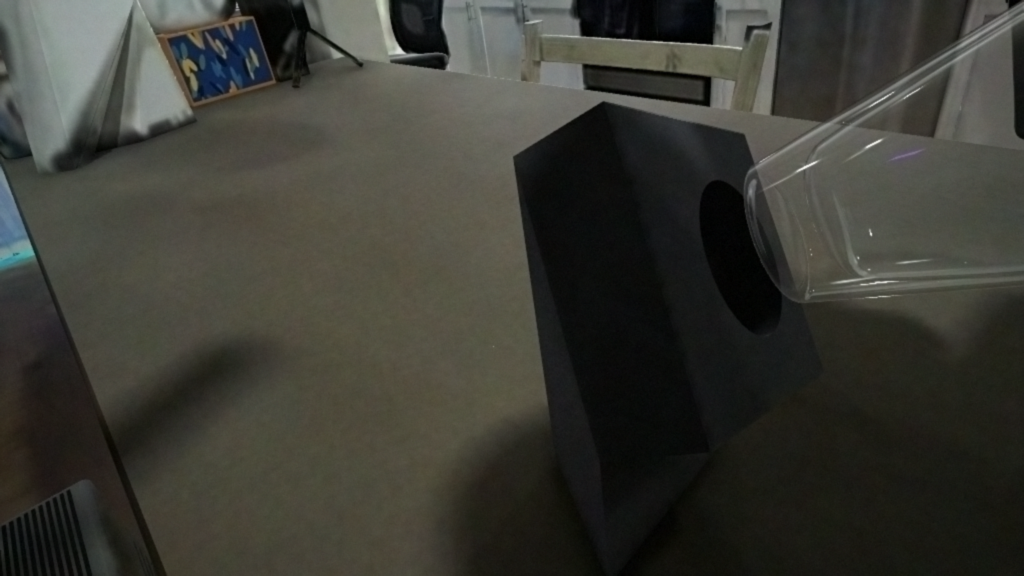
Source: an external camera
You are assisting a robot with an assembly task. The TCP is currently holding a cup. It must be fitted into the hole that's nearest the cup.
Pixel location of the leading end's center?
(777, 233)
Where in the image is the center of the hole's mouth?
(743, 256)
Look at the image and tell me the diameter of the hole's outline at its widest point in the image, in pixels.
164
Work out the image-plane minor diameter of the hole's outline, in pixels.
65
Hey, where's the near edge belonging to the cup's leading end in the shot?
(750, 241)
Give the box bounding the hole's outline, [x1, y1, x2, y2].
[699, 180, 781, 336]
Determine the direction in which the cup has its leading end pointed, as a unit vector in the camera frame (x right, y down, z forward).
[-0.68, 0.26, 0.69]
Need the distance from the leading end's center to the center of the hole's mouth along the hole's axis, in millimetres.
13.4
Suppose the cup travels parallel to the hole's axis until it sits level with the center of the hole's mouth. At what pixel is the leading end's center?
(741, 245)
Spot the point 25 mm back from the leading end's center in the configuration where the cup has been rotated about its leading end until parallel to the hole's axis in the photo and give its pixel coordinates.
(855, 206)
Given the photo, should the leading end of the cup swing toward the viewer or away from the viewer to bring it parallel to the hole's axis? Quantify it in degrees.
1° toward
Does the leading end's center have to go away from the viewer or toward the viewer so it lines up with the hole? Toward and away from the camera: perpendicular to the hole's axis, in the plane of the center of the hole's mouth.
Toward
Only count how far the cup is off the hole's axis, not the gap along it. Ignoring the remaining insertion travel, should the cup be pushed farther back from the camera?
No.
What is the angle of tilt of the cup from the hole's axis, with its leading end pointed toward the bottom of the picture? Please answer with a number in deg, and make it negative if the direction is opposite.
-1
